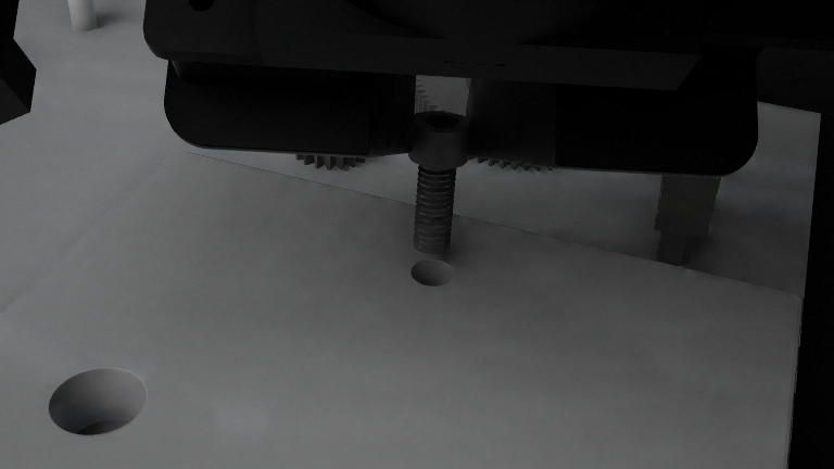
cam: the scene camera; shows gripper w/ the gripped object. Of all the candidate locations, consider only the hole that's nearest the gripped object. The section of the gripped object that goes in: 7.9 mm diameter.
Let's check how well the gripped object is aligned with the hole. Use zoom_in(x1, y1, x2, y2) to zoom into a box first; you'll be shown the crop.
zoom_in(250, 70, 500, 320)
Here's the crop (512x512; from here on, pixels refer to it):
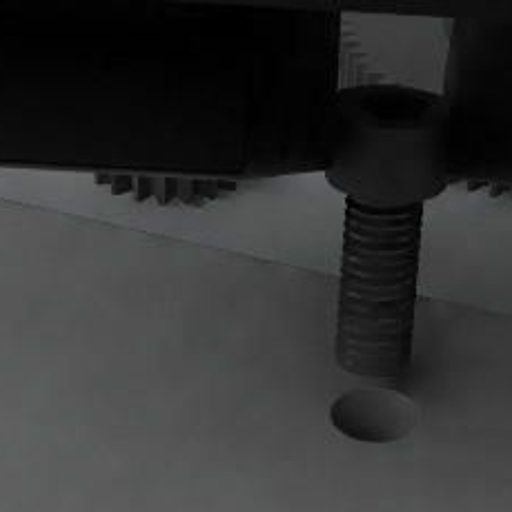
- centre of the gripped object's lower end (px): (372, 359)
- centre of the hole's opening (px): (375, 413)
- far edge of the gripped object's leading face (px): (373, 341)
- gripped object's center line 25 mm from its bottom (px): (389, 135)
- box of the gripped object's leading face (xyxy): [334, 341, 410, 377]
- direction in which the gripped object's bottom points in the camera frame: [-0.06, 0.89, 0.46]
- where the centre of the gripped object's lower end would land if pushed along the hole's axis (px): (370, 393)
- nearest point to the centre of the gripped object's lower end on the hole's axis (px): (377, 379)
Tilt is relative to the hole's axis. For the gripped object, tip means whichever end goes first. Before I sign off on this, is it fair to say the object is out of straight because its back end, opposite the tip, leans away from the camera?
Yes
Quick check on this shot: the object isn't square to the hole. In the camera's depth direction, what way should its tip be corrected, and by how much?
Away from the camera, 9°
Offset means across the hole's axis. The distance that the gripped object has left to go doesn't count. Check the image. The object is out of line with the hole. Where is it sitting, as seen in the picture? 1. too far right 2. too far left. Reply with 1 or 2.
2
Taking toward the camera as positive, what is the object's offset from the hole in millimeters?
-3 mm
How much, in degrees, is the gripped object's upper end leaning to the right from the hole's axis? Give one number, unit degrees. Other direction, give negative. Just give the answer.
1
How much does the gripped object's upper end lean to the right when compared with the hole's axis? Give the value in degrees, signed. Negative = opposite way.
1
